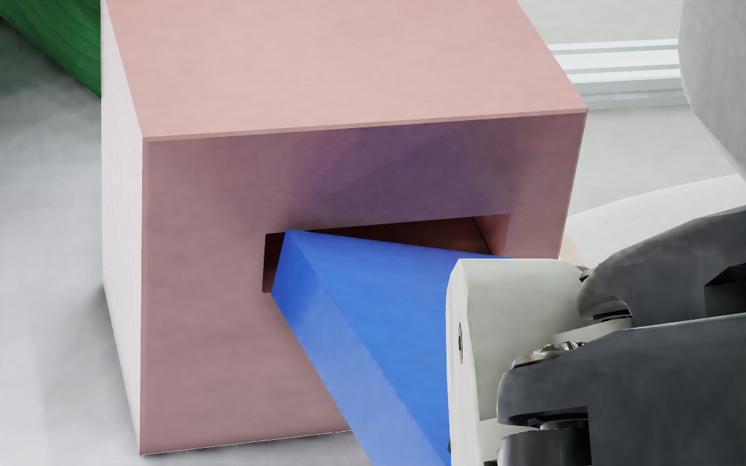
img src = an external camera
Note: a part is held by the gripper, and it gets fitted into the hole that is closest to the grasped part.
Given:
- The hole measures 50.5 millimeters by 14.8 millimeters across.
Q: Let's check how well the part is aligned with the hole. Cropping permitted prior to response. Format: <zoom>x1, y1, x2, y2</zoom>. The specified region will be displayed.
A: <zoom>180, 6, 640, 466</zoom>
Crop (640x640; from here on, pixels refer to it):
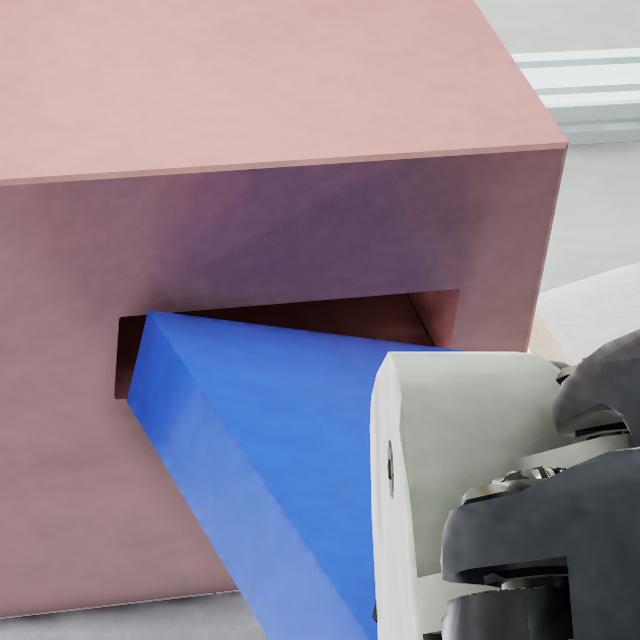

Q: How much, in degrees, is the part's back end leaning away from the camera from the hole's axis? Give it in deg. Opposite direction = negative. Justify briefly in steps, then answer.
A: If it were straight, the part would be seen about 42° from end-on
It's seen about 29° from end-on
Its back end leans 42 - 29 = 13° toward the camera, so its leading end points away from the camera
So: -13

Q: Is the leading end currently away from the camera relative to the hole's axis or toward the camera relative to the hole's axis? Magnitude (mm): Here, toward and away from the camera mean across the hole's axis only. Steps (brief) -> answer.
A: Leading end at x=302, y=376, hole at x=288, y=343
Gap along the axis ≈ 7.1 mm
Pushed straight in, it lands at x=289, y=346
Its miss has a component of 2.8 px away from the camera
Scale that way ≈ 5.24 px/mm
Offset = 2.8 / 5.24 = 0.5 mm
So: Away, 0.5 mm

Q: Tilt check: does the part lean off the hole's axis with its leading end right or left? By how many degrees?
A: Left, 7°

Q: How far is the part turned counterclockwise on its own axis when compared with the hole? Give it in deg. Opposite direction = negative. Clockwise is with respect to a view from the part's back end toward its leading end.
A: -13

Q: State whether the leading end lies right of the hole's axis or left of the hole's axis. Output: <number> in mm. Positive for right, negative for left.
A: 0.1
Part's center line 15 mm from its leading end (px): x=336, y=418
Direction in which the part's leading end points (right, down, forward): [-0.29, -0.36, 0.89]
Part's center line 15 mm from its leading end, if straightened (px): x=332, y=443
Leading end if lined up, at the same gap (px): x=301, y=374
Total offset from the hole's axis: 0.5 mm
